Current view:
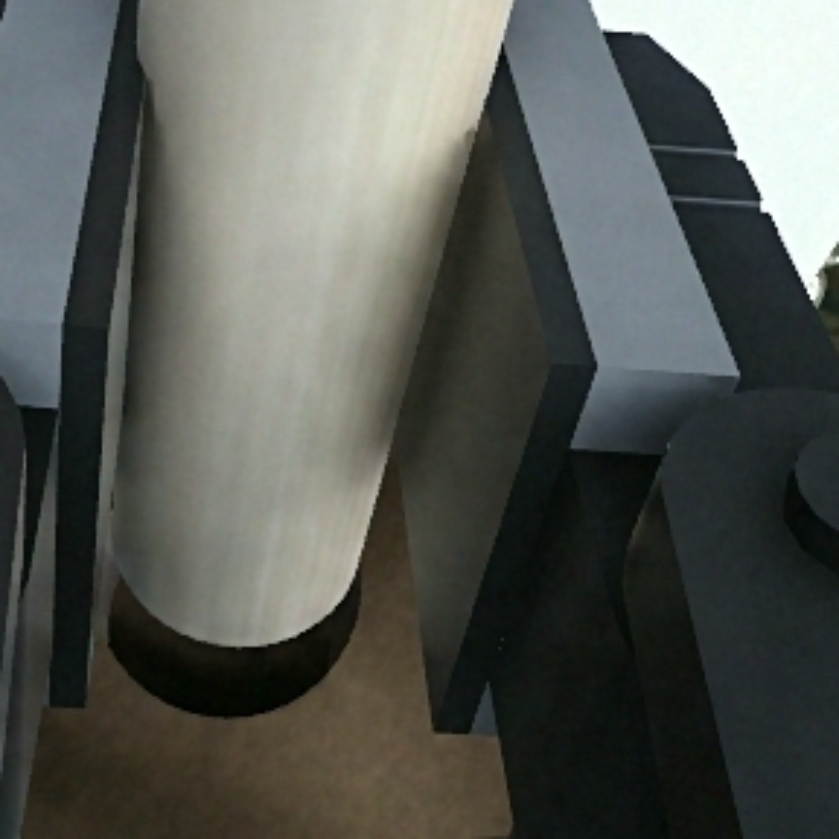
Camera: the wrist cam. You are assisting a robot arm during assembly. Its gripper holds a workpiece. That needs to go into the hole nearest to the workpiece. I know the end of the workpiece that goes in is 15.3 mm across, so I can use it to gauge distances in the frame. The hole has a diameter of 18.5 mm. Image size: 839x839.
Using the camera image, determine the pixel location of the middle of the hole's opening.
(227, 577)
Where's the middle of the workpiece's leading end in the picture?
(233, 550)
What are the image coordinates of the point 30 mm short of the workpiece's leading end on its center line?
(294, 173)
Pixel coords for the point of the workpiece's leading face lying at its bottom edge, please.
(239, 658)
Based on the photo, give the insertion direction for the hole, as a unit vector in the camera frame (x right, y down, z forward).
[-0.01, 0.38, 0.93]
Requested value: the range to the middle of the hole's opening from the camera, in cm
10.3 cm
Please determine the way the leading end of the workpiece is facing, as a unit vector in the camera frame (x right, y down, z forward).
[-0.09, 0.73, 0.68]
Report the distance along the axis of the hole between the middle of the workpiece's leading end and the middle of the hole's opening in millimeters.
Unclear when looking along the axis: probably 6 to 18 mm. A side view would settle it.
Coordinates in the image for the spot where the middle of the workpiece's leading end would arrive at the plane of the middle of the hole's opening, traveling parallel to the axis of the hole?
(228, 583)
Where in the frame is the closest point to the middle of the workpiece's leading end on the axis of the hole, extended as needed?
(232, 543)
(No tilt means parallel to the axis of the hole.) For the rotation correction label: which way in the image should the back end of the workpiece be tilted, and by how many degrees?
Left, 4°
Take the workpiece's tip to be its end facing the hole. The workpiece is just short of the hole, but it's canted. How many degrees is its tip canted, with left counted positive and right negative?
+4°
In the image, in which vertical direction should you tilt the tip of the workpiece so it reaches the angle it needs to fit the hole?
Up
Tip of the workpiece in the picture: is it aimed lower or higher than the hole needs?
lower
